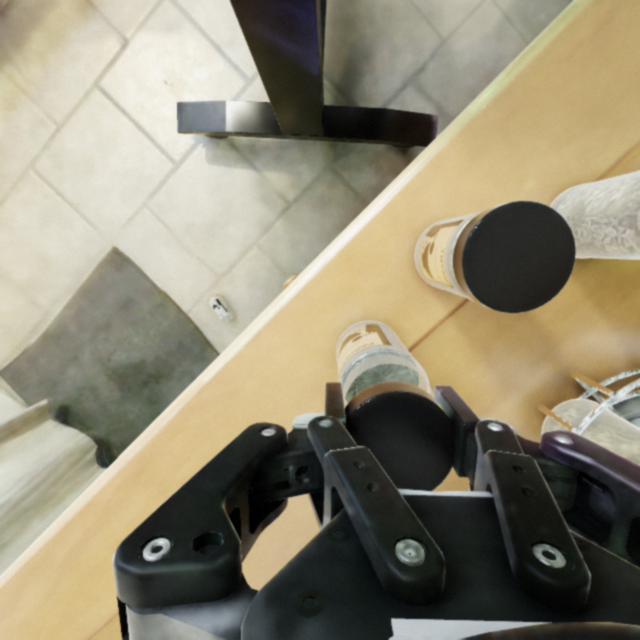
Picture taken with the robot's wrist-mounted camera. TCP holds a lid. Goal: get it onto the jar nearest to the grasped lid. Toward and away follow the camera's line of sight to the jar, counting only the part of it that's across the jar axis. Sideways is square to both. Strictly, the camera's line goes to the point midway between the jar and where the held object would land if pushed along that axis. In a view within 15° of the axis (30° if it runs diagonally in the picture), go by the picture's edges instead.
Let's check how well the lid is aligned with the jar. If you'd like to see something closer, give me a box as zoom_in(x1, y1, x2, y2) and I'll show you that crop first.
zoom_in(290, 320, 490, 520)
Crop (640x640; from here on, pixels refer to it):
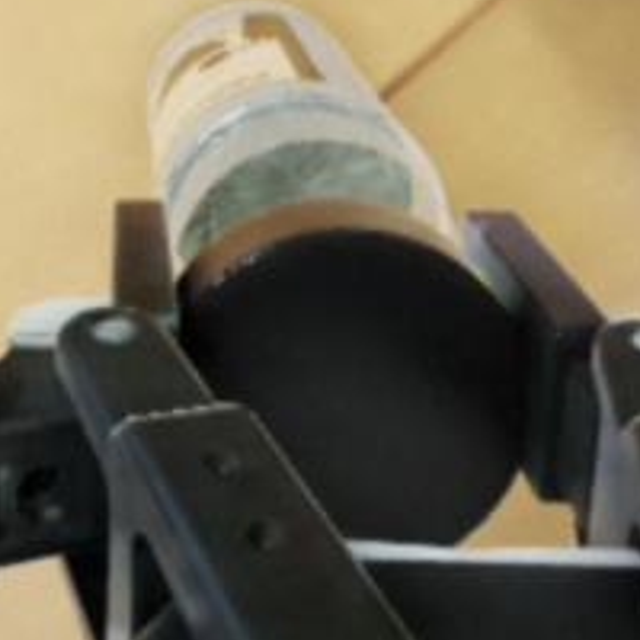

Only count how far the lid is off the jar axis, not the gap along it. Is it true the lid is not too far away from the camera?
No

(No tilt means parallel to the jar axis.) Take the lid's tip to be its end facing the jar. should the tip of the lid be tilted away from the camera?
no

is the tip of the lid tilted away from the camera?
yes

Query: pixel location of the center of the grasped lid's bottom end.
(327, 363)

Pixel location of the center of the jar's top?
(302, 238)

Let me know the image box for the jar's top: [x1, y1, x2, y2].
[155, 96, 449, 373]

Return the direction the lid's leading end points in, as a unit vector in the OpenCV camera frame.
[0.03, -0.15, 0.99]

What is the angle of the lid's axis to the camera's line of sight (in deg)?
27.2

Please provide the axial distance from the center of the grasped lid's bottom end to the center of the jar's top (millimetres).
26.3

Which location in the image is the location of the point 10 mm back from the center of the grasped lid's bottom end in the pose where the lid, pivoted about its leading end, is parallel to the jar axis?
(341, 405)

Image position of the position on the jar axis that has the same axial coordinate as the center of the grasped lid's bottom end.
(333, 319)

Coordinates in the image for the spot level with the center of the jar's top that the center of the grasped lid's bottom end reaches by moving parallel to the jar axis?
(297, 276)
